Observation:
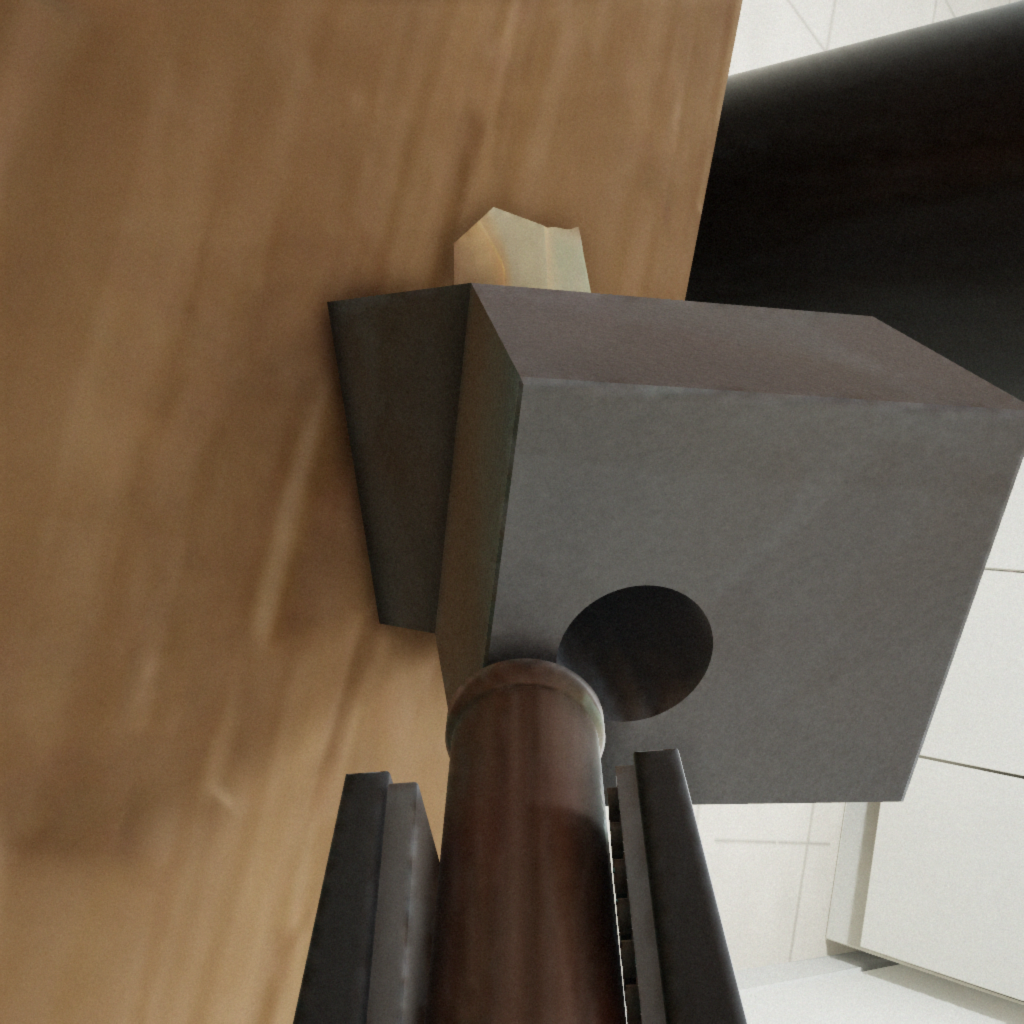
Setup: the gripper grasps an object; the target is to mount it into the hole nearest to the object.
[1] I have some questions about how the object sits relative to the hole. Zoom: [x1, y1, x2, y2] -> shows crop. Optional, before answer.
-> [270, 394, 900, 1024]
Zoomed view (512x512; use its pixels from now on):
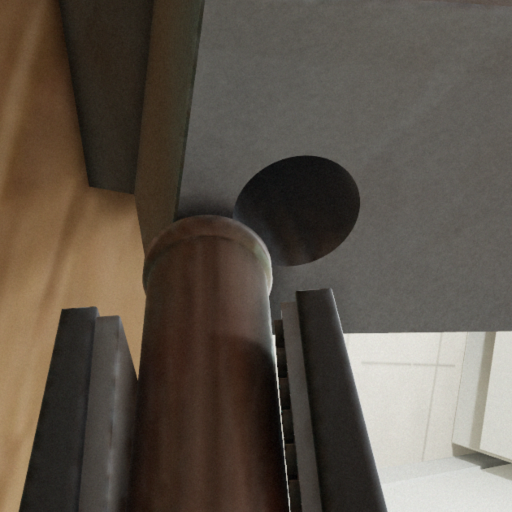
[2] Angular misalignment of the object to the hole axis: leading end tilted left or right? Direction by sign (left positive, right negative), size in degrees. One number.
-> -10
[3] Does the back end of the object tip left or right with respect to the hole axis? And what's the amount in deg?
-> left, 10°
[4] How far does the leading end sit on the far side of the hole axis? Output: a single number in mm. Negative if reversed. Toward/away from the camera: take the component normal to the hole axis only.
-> 1.3
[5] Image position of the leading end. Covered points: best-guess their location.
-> (207, 265)
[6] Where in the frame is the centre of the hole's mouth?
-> (296, 212)
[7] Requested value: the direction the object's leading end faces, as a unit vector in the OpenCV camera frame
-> [0.01, -0.45, 0.89]
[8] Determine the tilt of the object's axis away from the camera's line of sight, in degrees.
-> 38°
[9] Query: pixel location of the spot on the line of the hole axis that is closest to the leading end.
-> (302, 223)
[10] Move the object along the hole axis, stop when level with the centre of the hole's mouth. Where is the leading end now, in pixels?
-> (204, 253)
